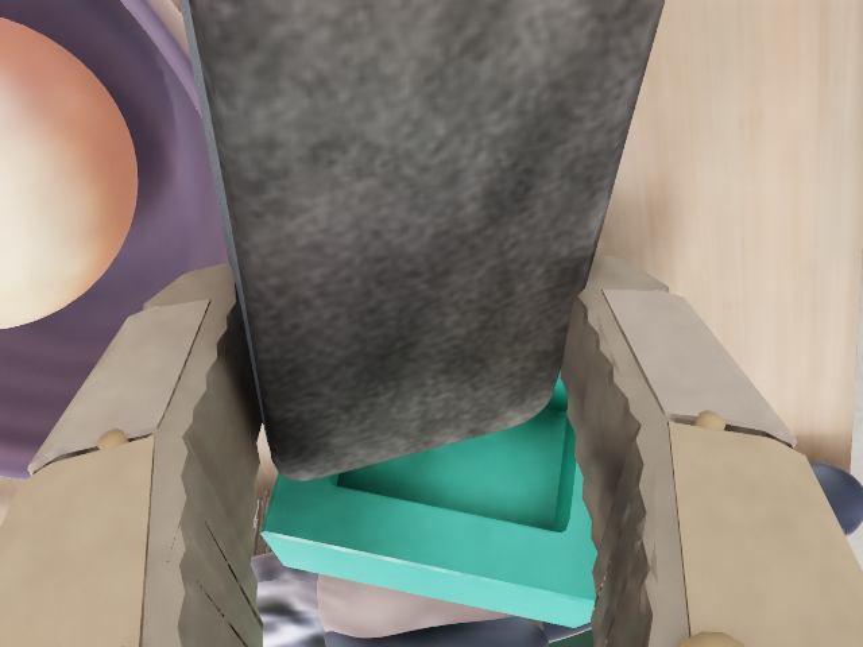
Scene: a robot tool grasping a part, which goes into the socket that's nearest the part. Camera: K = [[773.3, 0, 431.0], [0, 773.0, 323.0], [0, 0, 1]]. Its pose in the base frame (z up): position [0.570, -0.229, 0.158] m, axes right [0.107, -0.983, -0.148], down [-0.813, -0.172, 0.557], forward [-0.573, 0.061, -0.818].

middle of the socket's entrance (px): (460, 432)
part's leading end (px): (392, 386)
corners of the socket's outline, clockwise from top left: (363, 340), (585, 385), (568, 534), (326, 484)
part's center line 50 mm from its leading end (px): (398, 170)
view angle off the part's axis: 36 deg
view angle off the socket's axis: 19 deg
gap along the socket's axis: 25 mm
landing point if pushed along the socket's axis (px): (391, 428)
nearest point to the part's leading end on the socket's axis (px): (472, 391)
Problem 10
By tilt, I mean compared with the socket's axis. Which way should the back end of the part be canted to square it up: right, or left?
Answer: It should be canted right.
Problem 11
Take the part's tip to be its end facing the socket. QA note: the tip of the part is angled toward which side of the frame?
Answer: Right
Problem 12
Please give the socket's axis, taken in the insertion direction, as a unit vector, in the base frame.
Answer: [-0.88, 0.03, -0.48]
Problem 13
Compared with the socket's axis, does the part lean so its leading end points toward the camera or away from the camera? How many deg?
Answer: toward, 14 deg
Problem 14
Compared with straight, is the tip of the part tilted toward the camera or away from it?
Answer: The tip is tilted 14° toward the camera.
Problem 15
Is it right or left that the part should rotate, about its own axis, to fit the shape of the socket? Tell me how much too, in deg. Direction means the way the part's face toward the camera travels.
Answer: left, 29 deg
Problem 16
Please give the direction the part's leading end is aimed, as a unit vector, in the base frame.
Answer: [-0.97, -0.01, -0.25]
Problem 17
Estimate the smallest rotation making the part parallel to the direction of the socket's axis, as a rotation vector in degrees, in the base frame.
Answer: [1, -14, -3]
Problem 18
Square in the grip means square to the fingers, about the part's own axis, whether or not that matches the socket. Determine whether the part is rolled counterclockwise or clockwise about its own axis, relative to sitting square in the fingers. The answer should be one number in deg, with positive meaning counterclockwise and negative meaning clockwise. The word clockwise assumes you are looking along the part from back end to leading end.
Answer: 17
